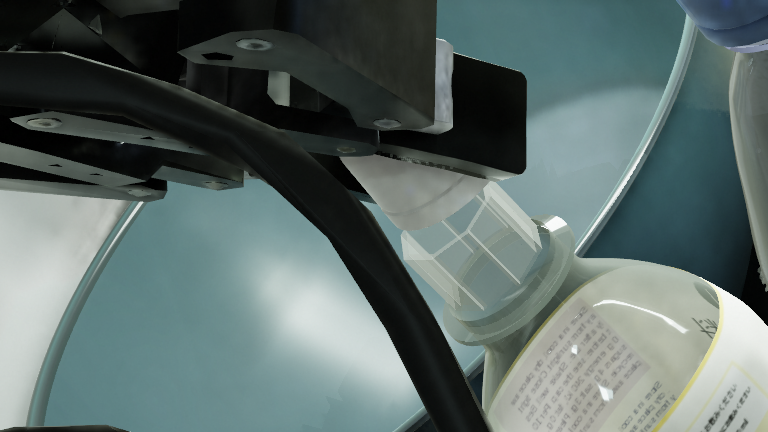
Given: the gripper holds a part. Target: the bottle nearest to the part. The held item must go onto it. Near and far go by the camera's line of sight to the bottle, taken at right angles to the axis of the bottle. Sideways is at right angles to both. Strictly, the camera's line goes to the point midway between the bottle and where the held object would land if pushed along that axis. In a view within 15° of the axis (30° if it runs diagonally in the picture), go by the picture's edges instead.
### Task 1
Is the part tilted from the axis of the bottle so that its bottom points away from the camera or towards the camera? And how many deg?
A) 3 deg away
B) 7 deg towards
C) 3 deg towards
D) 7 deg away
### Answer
C
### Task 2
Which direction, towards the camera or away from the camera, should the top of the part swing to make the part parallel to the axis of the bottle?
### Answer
towards
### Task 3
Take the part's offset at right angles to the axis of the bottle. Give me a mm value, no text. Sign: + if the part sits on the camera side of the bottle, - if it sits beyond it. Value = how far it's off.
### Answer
-6
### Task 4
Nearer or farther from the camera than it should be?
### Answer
farther
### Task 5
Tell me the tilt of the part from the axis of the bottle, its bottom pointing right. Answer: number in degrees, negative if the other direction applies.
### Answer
-3
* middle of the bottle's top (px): (444, 216)
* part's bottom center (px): (450, 179)
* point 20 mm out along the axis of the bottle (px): (380, 150)
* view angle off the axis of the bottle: 63 deg
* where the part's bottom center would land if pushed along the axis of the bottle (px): (456, 185)
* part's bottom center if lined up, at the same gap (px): (438, 210)
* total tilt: 4 deg
